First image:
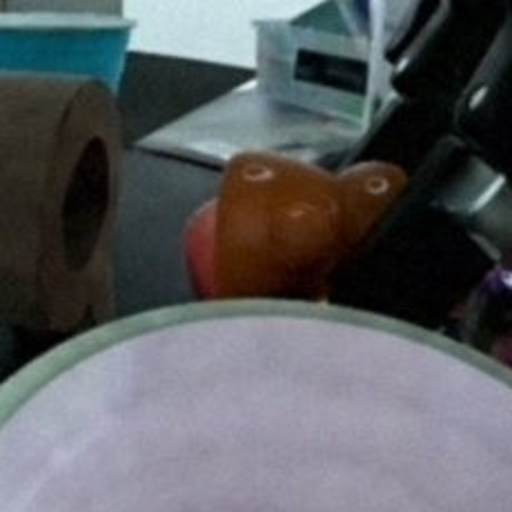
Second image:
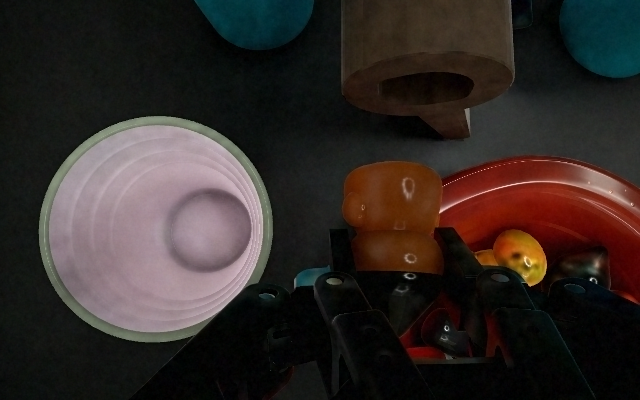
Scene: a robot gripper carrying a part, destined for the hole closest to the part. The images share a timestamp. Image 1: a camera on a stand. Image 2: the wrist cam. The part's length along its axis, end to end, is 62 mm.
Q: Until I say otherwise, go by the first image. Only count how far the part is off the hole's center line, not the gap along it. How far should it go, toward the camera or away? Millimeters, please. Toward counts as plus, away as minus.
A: -17 mm

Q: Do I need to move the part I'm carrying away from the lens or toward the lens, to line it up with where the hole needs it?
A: I need to move it away from the lens.

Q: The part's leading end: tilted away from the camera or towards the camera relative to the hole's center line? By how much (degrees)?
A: Away, 4°

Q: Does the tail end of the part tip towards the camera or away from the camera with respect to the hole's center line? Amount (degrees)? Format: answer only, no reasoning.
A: Towards, 4°

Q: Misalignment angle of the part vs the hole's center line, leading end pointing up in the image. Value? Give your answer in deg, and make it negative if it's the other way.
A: -6

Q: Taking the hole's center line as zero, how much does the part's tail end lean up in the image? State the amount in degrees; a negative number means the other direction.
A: 6
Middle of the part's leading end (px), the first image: x=217, y=230
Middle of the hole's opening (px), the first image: x=88, y=206
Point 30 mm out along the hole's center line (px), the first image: x=201, y=224
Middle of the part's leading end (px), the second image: x=390, y=170
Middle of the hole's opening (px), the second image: x=424, y=90
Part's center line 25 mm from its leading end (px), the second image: x=391, y=234
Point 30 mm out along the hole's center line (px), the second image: x=426, y=162
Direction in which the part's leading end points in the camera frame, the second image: [0.02, -0.97, 0.25]
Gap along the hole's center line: 35 mm
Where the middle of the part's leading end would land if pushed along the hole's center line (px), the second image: x=389, y=83
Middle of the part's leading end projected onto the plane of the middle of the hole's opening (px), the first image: x=68, y=206
